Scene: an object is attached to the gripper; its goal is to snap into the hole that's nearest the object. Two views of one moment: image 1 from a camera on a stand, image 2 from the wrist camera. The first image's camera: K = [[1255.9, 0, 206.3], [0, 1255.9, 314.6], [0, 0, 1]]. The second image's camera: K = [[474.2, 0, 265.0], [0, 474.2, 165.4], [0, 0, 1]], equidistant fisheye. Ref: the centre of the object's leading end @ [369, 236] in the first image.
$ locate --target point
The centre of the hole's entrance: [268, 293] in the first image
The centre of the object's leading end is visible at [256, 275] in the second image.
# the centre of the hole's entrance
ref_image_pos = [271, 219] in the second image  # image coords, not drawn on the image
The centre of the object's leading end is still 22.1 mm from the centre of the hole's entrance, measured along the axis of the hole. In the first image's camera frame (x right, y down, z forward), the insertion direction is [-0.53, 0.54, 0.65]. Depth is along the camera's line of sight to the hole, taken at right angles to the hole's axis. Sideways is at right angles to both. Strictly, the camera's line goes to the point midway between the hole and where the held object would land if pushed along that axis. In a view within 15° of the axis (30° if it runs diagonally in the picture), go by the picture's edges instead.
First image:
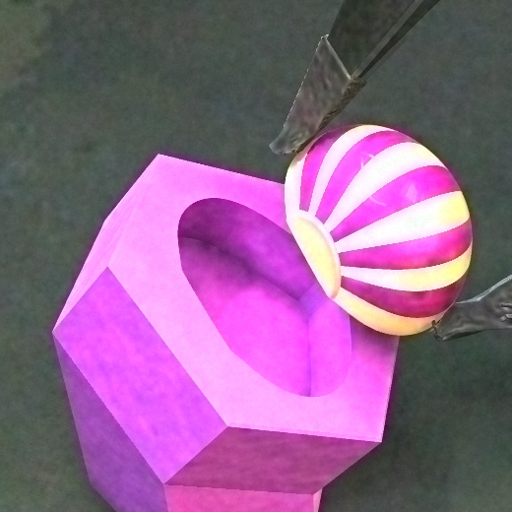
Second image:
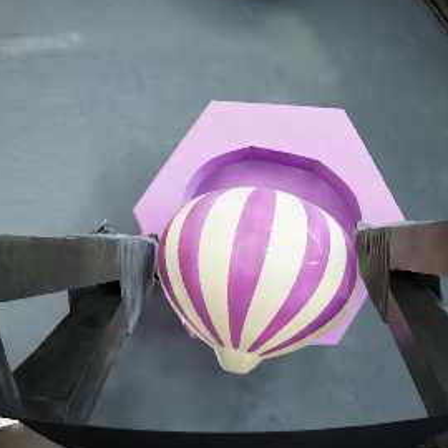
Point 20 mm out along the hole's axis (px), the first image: [313, 248]
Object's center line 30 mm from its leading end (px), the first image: [428, 180]
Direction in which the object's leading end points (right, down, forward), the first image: [-0.36, 0.39, 0.85]
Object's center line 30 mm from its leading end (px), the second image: [253, 235]
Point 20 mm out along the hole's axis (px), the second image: [274, 210]
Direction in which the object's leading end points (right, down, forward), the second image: [0.00, 0.52, 0.86]
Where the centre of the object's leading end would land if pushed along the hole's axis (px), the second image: [255, 276]
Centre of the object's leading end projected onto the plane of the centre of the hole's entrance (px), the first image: [318, 284]

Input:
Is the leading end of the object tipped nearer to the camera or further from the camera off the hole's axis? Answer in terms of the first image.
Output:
Further

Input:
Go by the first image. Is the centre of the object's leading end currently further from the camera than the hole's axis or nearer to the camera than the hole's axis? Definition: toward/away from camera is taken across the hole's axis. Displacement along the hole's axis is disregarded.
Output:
Further

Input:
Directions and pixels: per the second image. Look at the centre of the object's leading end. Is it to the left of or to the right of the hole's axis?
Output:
Left

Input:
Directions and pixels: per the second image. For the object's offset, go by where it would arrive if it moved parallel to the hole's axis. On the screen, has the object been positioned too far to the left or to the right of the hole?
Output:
It has been positioned too far to the left.
